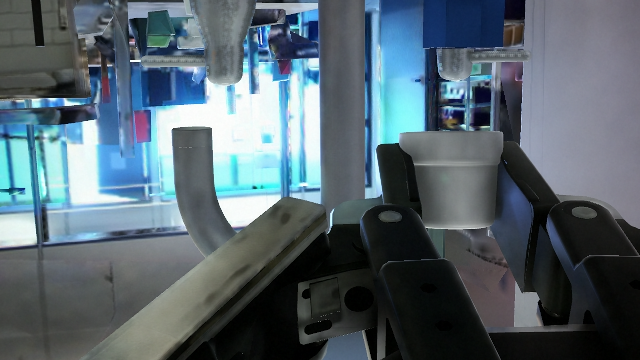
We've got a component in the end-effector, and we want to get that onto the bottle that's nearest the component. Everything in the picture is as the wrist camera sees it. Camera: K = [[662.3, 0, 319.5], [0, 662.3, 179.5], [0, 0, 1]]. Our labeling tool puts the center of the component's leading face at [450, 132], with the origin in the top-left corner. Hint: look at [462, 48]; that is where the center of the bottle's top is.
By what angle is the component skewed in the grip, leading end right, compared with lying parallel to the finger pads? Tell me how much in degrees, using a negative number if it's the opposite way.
+1
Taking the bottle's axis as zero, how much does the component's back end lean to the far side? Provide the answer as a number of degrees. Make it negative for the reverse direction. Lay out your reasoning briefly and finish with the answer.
If it were straight, the component would be seen about 96° from end-on
It's seen about 88° from end-on
Its back end leans 96 - 88 = 8° to the near side, so its leading end points to the far side
=> -8
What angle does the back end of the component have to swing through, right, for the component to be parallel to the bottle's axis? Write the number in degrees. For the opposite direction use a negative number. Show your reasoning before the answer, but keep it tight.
Leading end at [450, 132]
20 mm back along its center line: [449, 213]
If it were straight, that would be at [448, 211]
The difference has a component of 1.3 px right
At about 4.06 px/mm, that's 1.3 / 4.06 = 0.3 mm
Its back end leans asin(0.3 / 20) = 1° that way, so its leading end points left
=> -1
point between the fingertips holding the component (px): [443, 174]
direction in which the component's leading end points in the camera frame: [0.00, -1.00, -0.03]
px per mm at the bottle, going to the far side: 0.1
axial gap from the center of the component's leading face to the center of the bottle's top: 20.5 mm
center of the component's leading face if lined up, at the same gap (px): [460, 131]
